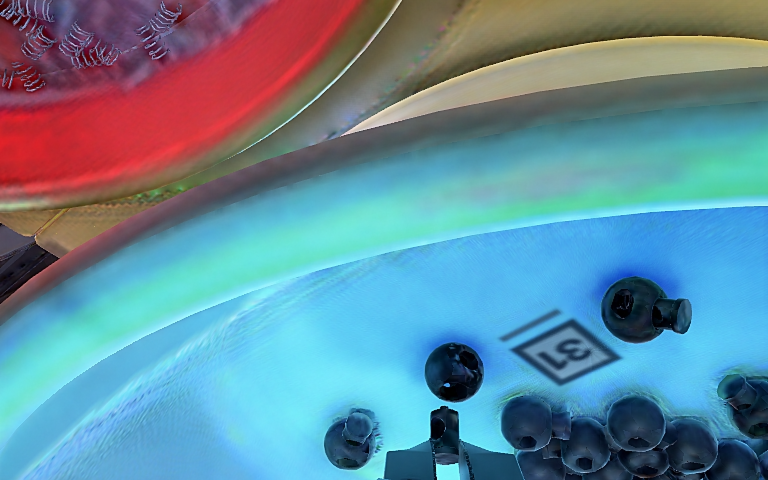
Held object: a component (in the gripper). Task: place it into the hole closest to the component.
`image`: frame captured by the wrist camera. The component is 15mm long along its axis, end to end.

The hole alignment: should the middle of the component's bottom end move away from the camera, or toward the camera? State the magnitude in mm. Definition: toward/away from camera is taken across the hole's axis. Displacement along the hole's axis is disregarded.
away, 3.1 mm
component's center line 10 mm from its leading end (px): (444, 440)
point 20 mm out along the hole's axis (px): (453, 451)
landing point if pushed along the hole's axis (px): (444, 385)
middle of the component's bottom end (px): (444, 407)
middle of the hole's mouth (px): (453, 391)

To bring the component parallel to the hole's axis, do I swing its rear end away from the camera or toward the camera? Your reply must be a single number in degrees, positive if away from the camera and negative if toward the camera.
-9.3

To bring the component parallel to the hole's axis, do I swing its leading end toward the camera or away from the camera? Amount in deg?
away, 9.3°
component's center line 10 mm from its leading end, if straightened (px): (443, 437)
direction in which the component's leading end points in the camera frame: [0.03, -0.81, 0.58]
